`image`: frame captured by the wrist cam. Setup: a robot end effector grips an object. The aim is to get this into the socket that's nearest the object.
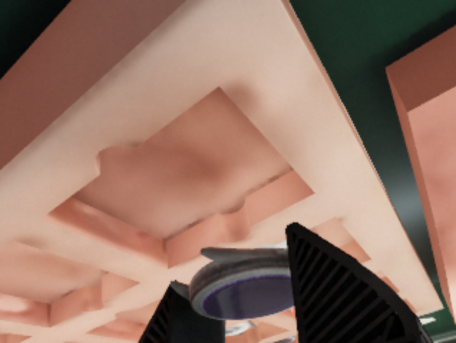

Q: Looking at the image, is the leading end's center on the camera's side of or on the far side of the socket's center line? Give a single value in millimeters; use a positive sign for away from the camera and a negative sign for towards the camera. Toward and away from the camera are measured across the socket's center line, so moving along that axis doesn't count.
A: -3
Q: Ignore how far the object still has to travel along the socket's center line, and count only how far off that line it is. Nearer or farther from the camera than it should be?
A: nearer
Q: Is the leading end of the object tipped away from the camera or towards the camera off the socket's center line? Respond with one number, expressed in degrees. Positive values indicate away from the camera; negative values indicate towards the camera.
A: 0
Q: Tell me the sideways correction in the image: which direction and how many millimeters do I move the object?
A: Left, 20 mm
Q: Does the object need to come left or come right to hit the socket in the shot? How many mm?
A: Left, 20 mm
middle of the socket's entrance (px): [185, 205]
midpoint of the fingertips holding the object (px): [250, 270]
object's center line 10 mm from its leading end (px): [255, 300]
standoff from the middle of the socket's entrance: 33 mm
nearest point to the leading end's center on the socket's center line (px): [193, 284]
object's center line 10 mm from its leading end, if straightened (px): [255, 299]
